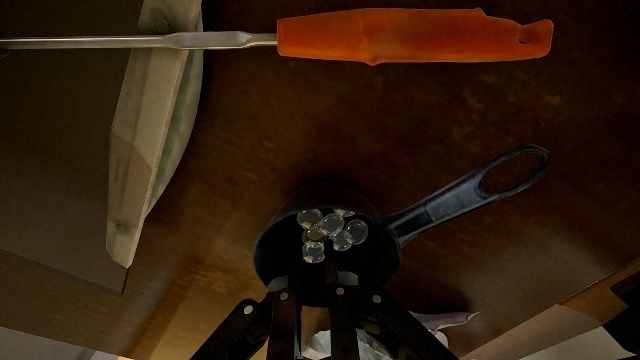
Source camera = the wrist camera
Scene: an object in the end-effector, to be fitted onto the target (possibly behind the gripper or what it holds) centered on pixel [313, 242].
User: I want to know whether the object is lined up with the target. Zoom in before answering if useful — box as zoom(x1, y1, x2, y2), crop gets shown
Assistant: zoom(270, 200, 370, 300)
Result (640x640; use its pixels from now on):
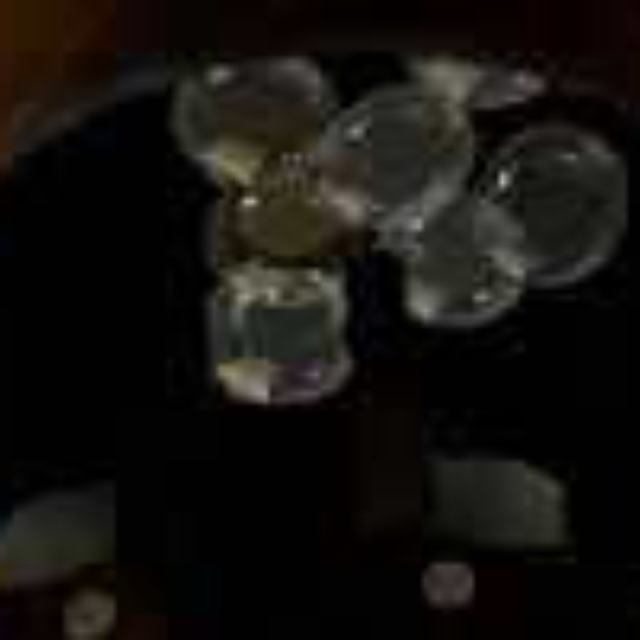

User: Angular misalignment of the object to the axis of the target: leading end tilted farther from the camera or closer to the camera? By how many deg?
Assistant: 2° closer

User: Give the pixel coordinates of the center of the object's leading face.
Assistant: (280, 311)

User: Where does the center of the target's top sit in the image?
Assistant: (281, 273)

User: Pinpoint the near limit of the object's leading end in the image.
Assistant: (284, 255)

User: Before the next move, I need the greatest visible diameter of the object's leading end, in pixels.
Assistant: 157

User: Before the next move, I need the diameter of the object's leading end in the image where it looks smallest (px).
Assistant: 107

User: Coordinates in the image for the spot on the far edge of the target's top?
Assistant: (278, 308)

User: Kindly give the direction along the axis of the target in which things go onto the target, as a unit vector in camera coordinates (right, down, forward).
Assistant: [0.03, -0.50, 0.86]

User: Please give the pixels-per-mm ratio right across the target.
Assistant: 8.5

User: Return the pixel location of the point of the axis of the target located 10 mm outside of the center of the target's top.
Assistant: (276, 339)

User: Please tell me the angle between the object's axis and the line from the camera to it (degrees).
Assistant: 49

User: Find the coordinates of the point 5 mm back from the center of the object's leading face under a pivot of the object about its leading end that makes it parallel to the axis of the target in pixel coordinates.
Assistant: (278, 345)
